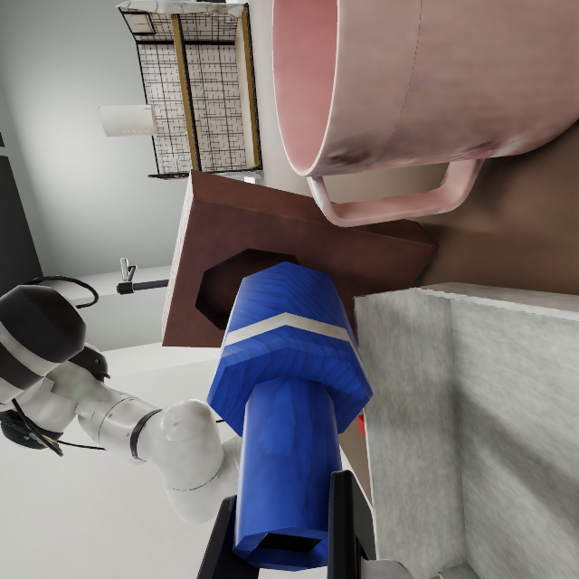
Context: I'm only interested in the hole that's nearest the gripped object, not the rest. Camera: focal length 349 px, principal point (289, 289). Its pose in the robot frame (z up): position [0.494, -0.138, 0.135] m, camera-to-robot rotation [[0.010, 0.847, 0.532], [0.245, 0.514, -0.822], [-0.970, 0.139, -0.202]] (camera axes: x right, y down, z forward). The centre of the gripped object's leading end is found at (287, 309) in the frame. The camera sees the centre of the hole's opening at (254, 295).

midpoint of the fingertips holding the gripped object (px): (296, 502)
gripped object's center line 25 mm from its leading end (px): (288, 340)
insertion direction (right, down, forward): [-0.24, -0.68, 0.69]
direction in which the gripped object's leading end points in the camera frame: [-0.02, -0.59, 0.81]
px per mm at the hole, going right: 1.7
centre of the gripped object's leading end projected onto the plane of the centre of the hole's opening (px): (282, 293)
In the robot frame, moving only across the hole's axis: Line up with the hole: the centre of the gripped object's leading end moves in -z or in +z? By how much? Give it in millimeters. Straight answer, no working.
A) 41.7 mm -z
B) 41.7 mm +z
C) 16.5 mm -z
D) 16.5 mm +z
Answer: D
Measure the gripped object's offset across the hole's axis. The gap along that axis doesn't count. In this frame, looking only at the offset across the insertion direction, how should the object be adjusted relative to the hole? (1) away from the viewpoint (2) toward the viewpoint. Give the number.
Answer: 2
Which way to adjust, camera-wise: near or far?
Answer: Near.
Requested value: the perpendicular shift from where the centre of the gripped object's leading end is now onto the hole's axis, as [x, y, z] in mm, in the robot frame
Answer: [-2.2, 0.5, 16.5]
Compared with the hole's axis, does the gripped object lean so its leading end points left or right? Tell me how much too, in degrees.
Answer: right, 11°
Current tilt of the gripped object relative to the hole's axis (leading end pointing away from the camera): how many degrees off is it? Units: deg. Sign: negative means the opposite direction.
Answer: +11
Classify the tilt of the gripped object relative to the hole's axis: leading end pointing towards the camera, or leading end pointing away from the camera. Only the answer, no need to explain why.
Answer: away
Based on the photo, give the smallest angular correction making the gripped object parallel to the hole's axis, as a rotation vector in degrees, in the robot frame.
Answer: [-13, 3, -8]
